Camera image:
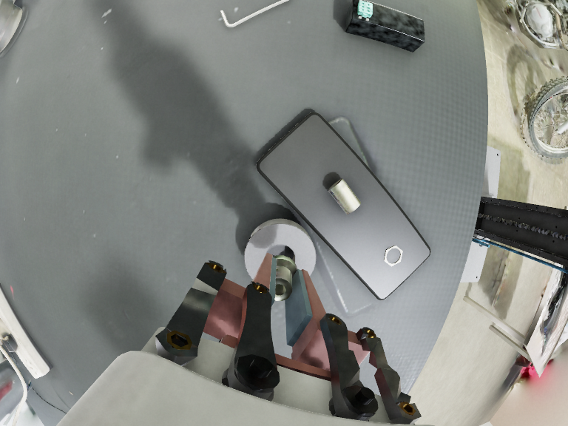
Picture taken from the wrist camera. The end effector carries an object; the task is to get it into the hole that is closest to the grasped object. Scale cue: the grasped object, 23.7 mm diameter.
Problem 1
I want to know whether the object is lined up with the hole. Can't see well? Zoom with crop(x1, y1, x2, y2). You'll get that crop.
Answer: crop(230, 220, 330, 320)
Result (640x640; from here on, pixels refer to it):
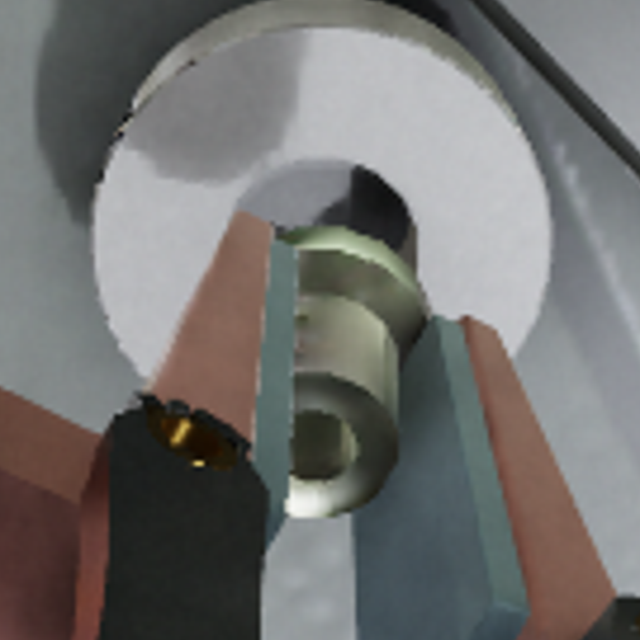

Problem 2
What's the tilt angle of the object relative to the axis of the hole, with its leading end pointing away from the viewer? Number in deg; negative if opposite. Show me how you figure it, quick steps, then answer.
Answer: Leading end at (322, 328)
20 mm back along its center line: (314, 412)
If it were straight, that would be at (325, 402)
The difference has a component of 9.6 px away from the viewer
At about 9.26 px/mm, that's 9.6 / 9.26 = 1.0 mm
Its rear end leans asin(1.0 / 20) = 3° that way, so its leading end points toward the viewer
So: -3

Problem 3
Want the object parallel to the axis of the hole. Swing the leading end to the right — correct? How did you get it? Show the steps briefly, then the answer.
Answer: Leading end at (322, 328)
20 mm back along its center line: (314, 412)
If it were straight, that would be at (325, 402)
The difference has a component of 10.7 px to the left
At about 10.37 px/mm, that's 10.7 / 10.37 = 1.0 mm
Its rear end leans asin(1.0 / 20) = 3° that way, so its leading end points to the right
So: no
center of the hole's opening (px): (321, 250)
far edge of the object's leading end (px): (326, 425)
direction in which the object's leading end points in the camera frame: [0.03, -0.19, 0.98]
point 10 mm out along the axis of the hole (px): (321, 276)
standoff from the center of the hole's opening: 31.2 mm
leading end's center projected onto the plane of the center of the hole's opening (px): (320, 239)
